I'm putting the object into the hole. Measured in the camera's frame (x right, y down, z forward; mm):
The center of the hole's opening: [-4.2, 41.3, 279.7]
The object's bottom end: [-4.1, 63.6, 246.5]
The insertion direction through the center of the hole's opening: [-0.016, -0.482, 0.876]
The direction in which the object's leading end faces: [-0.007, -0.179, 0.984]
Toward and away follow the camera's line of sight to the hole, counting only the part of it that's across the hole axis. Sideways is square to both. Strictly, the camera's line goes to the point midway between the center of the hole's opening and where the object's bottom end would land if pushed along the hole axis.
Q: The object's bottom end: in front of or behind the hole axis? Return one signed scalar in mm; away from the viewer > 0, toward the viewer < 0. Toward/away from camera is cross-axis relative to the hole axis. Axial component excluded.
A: 3.5

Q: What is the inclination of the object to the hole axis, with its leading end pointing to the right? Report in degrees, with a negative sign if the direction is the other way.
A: 0.5

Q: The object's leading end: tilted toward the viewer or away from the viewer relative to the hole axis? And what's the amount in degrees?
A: 18.5 degrees away
